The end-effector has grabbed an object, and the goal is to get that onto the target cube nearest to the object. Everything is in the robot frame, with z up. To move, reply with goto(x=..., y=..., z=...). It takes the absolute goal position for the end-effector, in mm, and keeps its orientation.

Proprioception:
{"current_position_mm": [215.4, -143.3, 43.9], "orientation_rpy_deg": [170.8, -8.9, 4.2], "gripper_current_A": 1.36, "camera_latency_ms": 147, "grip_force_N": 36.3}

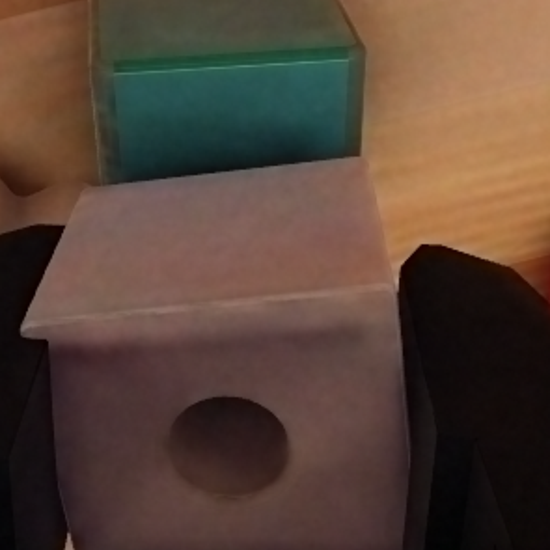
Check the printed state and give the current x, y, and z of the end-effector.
[215.4, -143.3, 43.9]
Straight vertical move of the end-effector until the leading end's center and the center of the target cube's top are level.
goto(x=215.4, y=-143.3, z=35.4)
